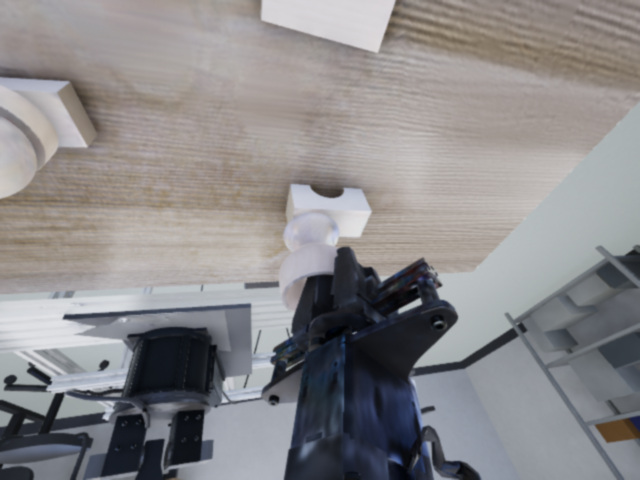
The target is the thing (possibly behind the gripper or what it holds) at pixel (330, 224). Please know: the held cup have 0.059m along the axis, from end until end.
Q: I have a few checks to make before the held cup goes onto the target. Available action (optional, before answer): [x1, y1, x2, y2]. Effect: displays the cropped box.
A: [170, 110, 400, 340]
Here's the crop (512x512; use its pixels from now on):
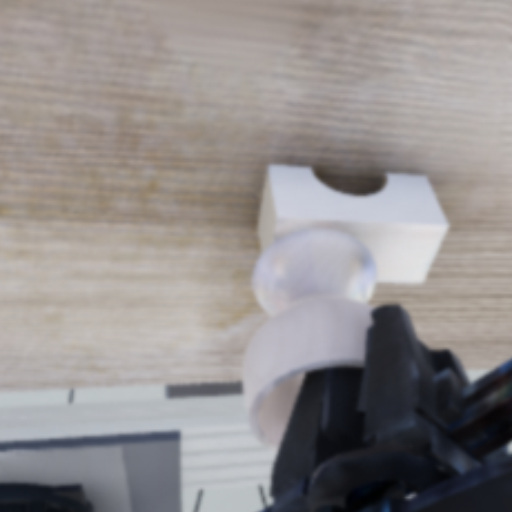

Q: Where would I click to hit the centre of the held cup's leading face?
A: (314, 275)

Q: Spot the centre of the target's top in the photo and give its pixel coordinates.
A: (356, 253)

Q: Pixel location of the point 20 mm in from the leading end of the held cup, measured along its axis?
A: (320, 316)

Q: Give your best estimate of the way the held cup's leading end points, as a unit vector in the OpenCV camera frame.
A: [-0.11, -0.68, 0.72]

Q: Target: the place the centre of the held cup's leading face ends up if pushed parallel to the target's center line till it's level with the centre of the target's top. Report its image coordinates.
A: (313, 268)

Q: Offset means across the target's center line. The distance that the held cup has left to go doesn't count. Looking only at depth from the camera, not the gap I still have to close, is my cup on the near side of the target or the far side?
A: It's on the far side.

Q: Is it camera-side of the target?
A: No.

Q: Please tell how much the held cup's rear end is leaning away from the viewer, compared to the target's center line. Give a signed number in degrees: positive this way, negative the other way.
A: -5.5
